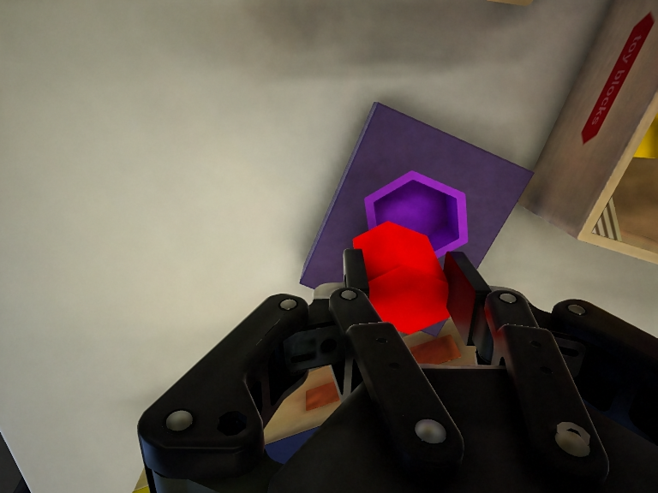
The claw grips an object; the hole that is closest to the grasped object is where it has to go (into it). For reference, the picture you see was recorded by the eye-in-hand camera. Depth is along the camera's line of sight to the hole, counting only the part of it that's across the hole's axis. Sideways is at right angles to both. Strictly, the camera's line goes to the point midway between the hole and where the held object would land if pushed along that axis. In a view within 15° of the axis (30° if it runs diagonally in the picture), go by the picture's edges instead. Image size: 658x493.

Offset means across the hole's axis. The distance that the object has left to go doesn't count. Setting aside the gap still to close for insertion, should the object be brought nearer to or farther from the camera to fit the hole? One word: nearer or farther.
nearer

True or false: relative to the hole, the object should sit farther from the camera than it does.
False

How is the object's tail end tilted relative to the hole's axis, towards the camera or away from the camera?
Away

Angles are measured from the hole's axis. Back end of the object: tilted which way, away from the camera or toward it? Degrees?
Away from the camera, 10°
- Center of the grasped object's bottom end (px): (391, 252)
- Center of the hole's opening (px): (416, 220)
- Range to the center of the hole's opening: 21.0 cm
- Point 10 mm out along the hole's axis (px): (420, 226)
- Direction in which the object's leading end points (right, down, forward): [-0.01, -0.50, 0.87]
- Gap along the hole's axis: 10.4 mm
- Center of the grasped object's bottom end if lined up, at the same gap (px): (420, 226)
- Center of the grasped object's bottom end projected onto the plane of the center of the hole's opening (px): (389, 245)
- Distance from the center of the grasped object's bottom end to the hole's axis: 18.6 mm
